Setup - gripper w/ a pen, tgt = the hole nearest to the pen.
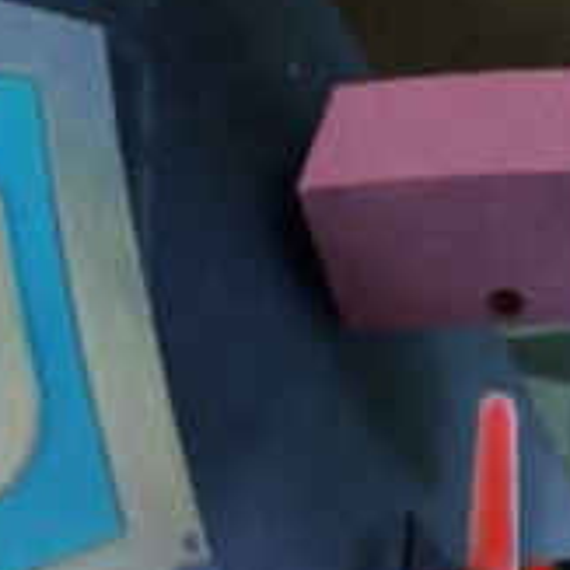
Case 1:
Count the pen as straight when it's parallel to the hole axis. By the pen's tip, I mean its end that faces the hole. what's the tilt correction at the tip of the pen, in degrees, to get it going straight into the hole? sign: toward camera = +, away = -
+14°
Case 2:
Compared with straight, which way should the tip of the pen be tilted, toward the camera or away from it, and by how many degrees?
Toward the camera, 14°
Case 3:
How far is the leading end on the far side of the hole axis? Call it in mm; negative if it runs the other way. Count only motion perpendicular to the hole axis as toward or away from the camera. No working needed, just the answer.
-1.8
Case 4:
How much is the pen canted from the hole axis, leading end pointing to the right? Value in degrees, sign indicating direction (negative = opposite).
-1
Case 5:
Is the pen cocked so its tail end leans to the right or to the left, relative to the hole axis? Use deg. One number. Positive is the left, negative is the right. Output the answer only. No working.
-1
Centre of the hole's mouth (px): (505, 302)
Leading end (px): (497, 402)
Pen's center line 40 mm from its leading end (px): (492, 535)
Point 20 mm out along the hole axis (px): (501, 364)
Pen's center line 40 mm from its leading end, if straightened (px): (485, 565)
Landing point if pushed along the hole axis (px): (504, 297)
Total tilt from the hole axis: 14 degrees
